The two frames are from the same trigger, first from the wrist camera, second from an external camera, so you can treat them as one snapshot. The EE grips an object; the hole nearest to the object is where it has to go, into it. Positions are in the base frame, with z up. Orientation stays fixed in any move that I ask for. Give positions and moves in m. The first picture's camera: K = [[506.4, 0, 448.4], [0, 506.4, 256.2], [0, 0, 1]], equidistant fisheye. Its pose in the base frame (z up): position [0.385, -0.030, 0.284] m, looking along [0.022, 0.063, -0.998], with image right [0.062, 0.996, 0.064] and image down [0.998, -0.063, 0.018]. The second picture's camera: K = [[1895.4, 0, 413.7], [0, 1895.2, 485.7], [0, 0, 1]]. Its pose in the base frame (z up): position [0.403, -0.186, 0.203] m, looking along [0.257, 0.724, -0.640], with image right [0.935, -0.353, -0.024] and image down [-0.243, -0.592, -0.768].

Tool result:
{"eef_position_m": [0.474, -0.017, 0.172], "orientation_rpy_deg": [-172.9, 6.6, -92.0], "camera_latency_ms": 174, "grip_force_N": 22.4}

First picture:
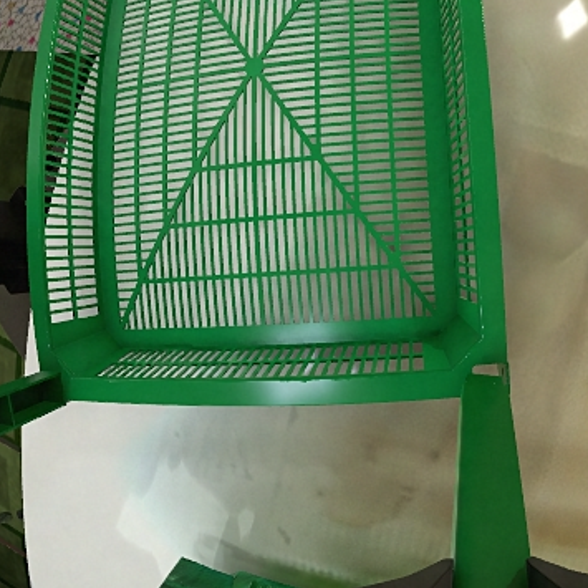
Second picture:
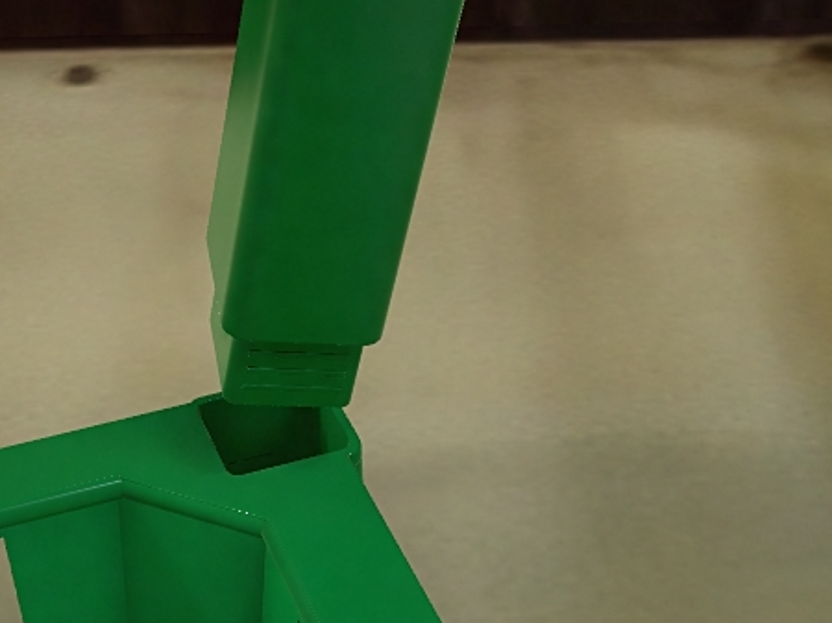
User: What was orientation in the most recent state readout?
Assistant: [-172.9, 6.6, -92.0]

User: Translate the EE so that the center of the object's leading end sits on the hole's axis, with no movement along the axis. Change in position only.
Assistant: [0.000, 0.005, 0.000]
